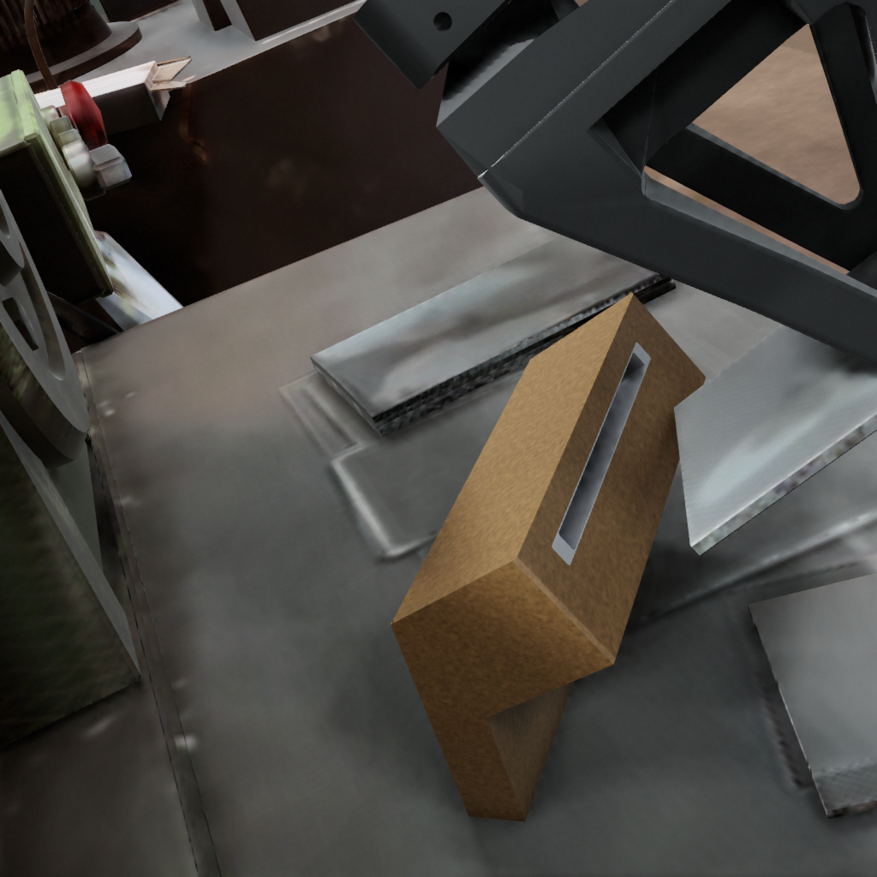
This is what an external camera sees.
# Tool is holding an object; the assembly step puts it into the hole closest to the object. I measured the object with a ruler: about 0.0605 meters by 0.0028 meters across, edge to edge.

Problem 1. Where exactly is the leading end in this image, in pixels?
[685, 473]
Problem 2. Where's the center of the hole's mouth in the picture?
[606, 442]
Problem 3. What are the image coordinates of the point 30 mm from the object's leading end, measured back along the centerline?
[813, 378]
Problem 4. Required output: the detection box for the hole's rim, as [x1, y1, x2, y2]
[558, 351, 646, 551]
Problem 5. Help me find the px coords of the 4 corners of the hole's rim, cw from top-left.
[633, 351], [646, 366], [574, 551], [558, 533]
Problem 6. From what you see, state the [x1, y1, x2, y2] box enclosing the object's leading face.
[673, 407, 700, 555]
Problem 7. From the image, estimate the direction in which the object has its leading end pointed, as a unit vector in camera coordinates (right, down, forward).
[-0.71, 0.60, 0.37]
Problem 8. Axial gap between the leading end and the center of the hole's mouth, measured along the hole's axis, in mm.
9.8 mm
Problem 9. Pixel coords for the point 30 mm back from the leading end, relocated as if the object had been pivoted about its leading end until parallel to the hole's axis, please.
[817, 404]
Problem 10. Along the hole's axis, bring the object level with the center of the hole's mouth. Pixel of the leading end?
[646, 493]
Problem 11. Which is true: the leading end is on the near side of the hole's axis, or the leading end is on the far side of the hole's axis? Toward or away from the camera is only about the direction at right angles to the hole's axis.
Far side
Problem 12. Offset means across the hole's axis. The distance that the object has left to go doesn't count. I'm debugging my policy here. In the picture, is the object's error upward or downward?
Downward
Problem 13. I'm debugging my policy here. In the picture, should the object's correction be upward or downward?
Upward
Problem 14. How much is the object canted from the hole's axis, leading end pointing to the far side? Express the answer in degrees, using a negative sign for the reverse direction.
-15
